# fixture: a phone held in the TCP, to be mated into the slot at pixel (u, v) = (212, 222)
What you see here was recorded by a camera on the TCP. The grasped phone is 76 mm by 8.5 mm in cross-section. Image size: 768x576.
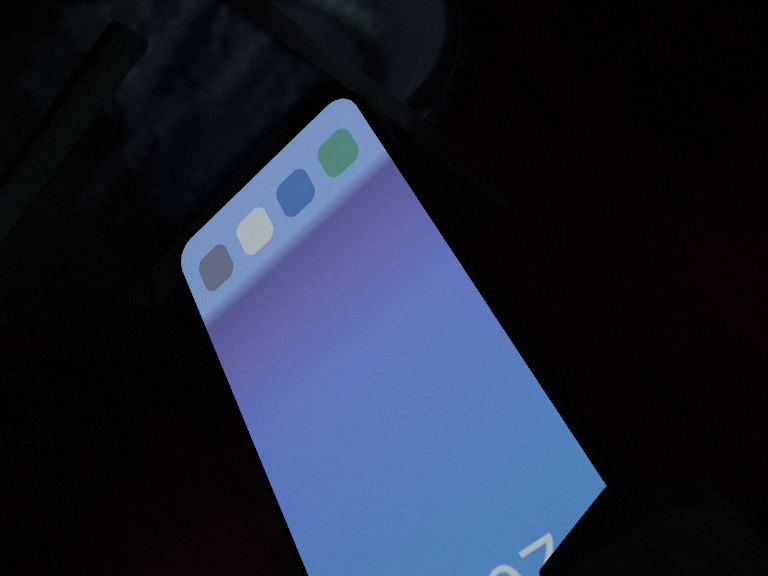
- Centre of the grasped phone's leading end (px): [262, 174]
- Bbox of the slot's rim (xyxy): [125, 122, 308, 309]
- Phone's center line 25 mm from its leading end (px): [295, 235]
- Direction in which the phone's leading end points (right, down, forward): [-0.43, -0.75, 0.50]
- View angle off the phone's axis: 49 deg
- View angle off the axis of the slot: 41 deg
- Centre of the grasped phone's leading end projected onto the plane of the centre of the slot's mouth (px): [260, 167]
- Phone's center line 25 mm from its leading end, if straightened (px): [283, 229]
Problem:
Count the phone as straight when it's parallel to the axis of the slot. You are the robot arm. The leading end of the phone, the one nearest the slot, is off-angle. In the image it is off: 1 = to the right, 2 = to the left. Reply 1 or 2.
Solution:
2
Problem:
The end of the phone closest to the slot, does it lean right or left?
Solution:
It leans left.
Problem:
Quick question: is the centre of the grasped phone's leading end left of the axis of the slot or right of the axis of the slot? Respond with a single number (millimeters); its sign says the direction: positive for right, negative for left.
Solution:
18.4
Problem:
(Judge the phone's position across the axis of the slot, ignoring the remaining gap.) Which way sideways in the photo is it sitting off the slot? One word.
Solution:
right
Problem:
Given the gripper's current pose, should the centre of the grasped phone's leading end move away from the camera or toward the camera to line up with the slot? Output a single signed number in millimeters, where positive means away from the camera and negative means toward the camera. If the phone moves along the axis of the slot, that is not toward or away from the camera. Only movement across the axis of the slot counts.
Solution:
15.0
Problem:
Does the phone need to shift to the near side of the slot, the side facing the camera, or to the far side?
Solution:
far
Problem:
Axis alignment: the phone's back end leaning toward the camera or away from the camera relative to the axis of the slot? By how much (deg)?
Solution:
Away, 9 deg
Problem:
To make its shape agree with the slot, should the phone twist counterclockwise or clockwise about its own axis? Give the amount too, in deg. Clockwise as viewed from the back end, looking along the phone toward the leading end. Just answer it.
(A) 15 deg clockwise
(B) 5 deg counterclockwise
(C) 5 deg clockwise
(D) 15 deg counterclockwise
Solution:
B
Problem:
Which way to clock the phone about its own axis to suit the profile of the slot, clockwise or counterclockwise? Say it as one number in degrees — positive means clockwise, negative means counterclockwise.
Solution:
-5
